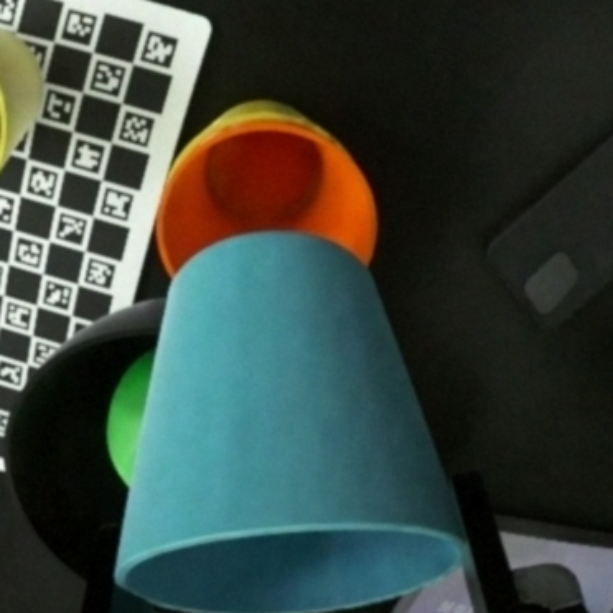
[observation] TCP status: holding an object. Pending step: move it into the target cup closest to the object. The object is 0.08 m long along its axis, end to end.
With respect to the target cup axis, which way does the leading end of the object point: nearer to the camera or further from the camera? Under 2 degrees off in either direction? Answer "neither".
Nearer
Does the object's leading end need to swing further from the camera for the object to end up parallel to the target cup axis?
Yes
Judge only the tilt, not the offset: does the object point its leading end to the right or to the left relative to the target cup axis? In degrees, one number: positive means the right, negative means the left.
-1
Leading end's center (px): (271, 298)
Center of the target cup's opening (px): (267, 232)
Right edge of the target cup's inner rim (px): (370, 226)
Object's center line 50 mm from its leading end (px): (283, 461)
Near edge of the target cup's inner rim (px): (261, 130)
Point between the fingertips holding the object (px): (289, 497)
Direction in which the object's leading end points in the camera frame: [-0.07, -0.75, 0.66]
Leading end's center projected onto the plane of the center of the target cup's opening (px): (267, 232)
